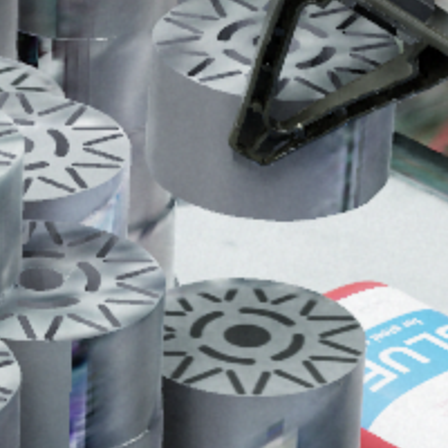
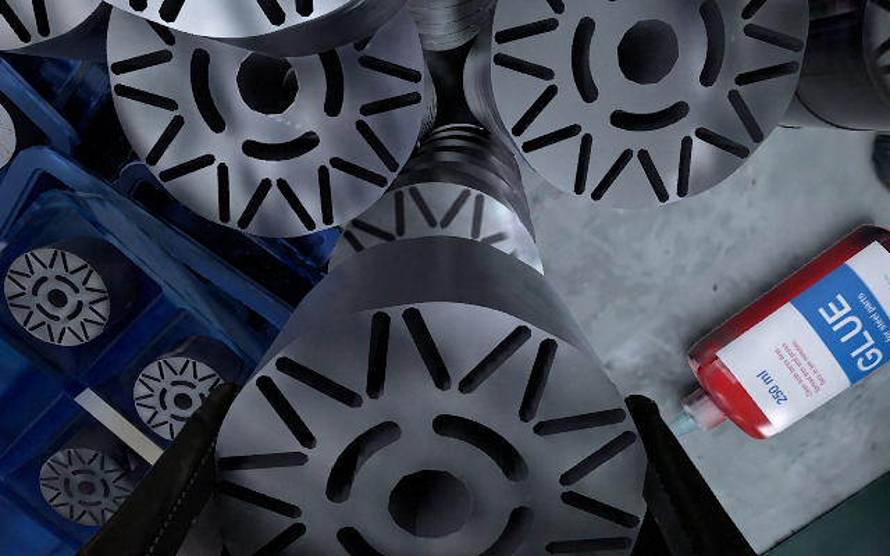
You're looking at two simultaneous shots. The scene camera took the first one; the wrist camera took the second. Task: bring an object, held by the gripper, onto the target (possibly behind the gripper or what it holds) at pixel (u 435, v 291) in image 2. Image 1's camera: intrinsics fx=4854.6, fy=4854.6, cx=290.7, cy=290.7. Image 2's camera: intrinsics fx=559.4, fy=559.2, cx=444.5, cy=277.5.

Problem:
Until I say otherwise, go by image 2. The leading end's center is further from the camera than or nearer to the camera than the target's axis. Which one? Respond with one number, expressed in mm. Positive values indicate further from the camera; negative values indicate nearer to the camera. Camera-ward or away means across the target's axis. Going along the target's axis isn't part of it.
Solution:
3.4
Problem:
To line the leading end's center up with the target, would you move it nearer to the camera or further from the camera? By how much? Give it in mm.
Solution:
3.4 mm nearer
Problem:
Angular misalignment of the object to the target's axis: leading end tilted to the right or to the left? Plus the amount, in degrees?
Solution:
0 degrees
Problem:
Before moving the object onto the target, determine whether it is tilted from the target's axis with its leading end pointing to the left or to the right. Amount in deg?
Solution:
0 degrees
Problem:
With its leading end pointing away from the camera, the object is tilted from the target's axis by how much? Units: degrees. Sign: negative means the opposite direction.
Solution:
-1
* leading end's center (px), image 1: (267, 163)
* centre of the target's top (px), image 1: (247, 335)
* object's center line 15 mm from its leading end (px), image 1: (270, 119)
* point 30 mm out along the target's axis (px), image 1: (251, 250)
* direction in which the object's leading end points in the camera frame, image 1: [-0.07, 0.87, 0.48]
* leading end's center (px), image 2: (434, 386)
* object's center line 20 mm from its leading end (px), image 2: (432, 434)
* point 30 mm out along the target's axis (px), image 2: (434, 325)
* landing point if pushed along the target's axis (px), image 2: (436, 301)
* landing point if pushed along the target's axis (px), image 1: (258, 335)
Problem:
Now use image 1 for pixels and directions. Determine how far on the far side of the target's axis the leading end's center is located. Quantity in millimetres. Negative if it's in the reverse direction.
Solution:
0.7
